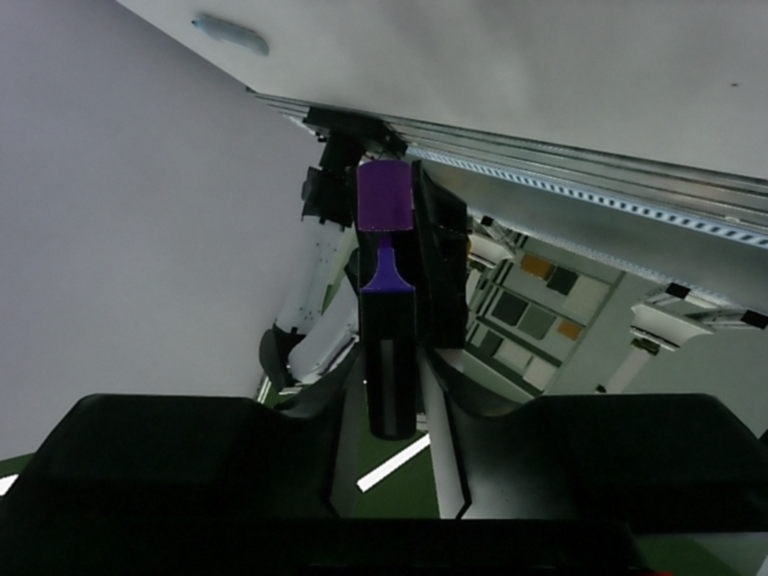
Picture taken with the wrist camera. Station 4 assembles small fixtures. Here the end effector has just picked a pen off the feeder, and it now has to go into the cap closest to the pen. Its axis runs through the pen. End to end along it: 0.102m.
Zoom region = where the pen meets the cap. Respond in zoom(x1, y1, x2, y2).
zoom(330, 210, 430, 310)
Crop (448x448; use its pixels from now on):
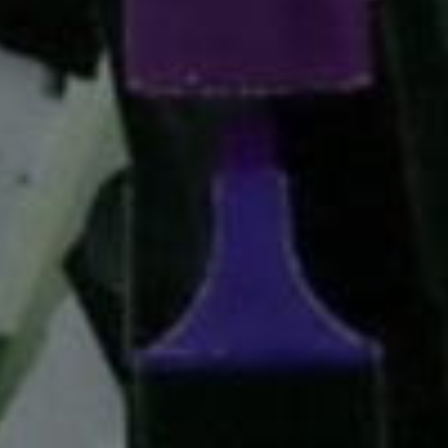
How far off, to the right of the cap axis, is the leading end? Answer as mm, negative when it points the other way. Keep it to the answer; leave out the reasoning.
0
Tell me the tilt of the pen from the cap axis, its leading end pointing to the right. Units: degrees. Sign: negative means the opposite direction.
-1
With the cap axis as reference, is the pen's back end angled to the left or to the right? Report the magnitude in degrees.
1° right
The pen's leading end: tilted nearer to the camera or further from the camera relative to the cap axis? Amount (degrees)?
3° further
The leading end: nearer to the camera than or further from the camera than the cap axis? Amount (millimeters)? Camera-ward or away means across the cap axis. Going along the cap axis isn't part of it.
Unclear from this view: probably between 12 mm nearer and 6 mm further. I'd look again from closer, or from another side.
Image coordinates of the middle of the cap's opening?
(248, 84)
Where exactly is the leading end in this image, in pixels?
(248, 114)
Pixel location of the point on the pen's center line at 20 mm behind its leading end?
(255, 294)
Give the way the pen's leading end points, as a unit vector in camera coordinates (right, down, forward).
[-0.04, -1.00, -0.03]
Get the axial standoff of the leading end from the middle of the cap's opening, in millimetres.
3
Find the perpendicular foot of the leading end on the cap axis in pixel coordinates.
(249, 114)
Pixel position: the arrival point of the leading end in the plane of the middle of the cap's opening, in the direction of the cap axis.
(248, 85)
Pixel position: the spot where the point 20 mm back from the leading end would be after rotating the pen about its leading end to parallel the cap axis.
(252, 294)
